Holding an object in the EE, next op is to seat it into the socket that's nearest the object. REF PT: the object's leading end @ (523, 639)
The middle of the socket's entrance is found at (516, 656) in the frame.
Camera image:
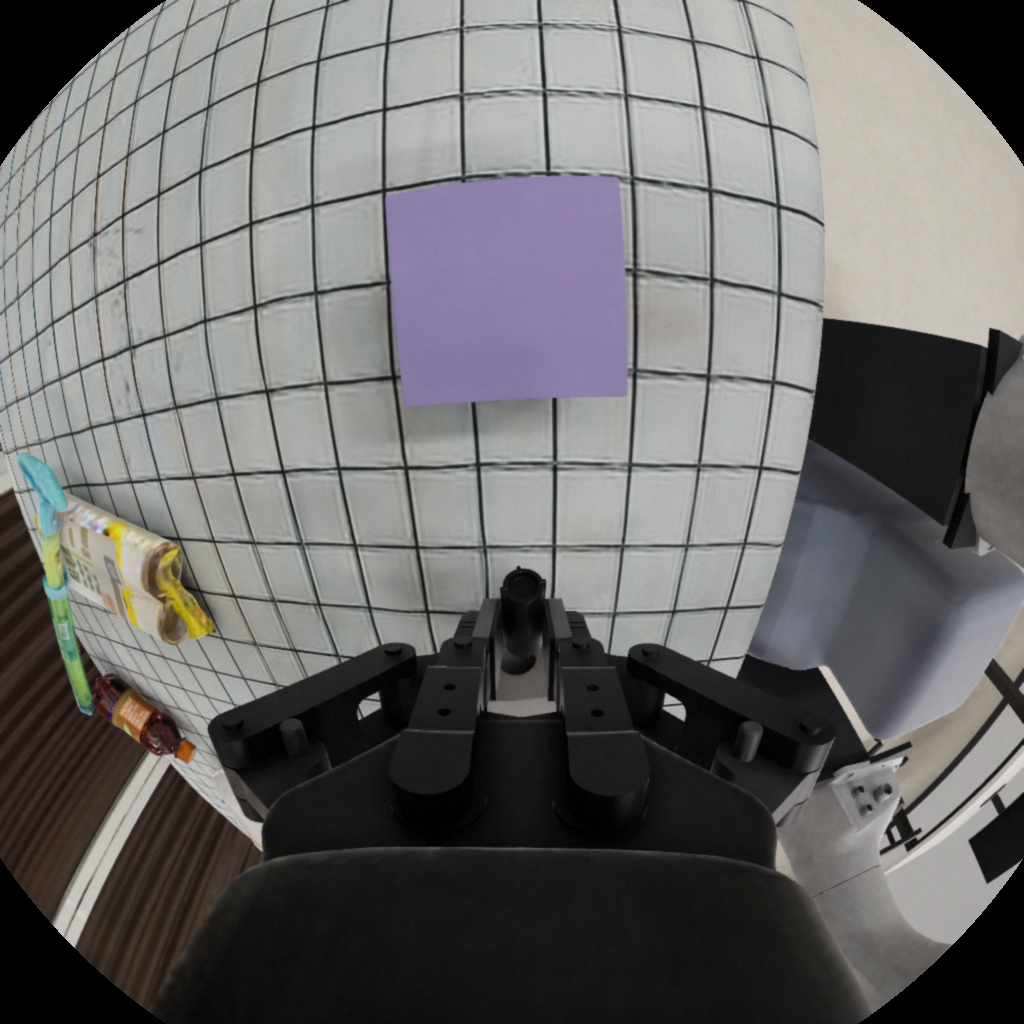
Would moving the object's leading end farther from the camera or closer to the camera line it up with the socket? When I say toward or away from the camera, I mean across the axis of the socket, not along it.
Farther
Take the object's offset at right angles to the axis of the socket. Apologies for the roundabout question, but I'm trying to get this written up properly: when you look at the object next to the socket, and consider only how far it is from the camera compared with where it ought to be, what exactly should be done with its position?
Move it farther from the camera
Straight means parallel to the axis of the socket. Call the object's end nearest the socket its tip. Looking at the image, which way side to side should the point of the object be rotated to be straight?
Right
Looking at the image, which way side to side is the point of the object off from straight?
Left
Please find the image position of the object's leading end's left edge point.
(503, 642)
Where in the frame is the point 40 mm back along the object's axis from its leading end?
(523, 587)
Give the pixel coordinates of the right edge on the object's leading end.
(542, 637)
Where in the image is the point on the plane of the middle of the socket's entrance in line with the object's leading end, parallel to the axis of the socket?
(526, 659)
